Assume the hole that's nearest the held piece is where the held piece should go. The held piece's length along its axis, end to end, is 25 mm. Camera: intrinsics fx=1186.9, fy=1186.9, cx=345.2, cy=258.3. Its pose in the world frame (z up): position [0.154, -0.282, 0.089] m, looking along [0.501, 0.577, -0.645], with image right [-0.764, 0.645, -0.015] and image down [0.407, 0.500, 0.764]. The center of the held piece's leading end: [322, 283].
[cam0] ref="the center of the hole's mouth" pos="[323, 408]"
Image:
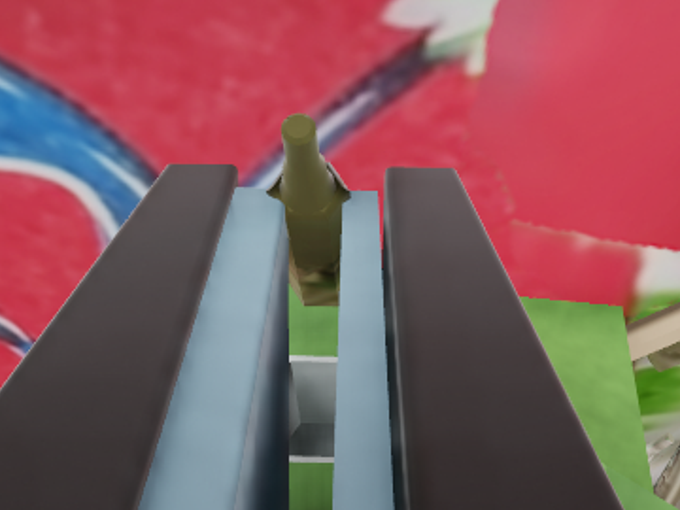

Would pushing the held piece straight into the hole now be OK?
Not yet. Tilt the held piece's tail end 7.8 degrees to the far side, pivoting on its leading end. Move the held piece 3.7 mm to the near side. Then guide it straight in.
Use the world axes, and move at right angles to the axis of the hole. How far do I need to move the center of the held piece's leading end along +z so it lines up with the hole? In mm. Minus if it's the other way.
3.6
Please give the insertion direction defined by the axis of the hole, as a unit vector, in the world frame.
[0.61, 0.76, -0.23]
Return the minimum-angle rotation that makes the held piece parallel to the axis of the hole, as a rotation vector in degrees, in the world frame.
[6, -5, 0]
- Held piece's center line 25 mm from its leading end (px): [298, 126]
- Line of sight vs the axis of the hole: 20.1 degrees
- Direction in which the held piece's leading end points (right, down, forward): [0.03, 0.33, 0.94]
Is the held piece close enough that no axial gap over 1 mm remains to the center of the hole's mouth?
No
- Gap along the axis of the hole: 14.9 mm
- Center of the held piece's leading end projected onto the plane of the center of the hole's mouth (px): [329, 364]
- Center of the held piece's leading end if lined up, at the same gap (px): [315, 332]
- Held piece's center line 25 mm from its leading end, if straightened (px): [302, 66]
